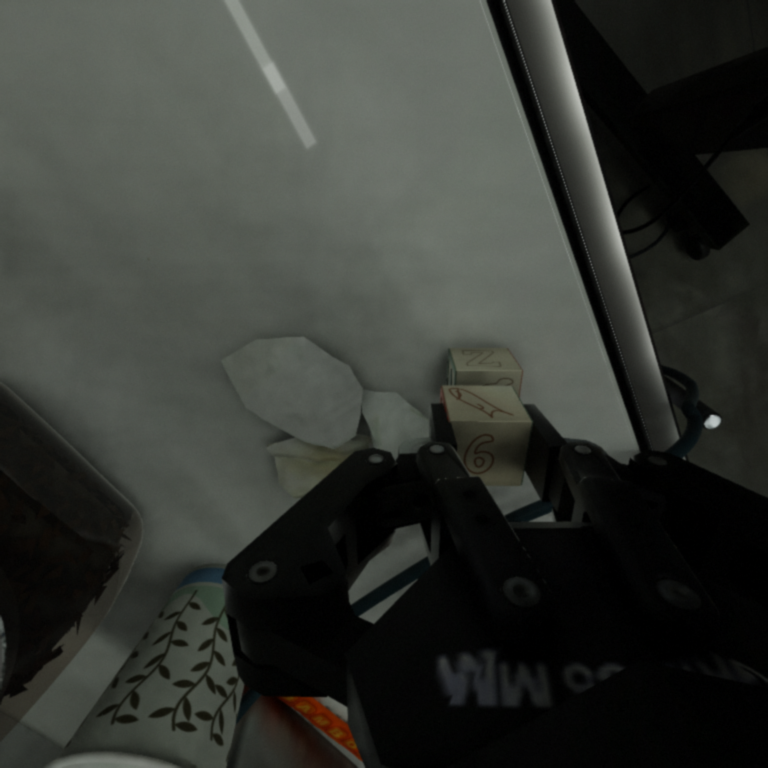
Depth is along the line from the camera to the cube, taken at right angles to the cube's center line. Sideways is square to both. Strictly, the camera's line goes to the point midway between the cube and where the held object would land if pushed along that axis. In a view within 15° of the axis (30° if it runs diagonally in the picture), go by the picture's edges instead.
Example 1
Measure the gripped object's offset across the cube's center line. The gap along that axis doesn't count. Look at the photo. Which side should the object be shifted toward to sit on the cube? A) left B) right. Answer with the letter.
B
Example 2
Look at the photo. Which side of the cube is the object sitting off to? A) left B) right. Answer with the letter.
A
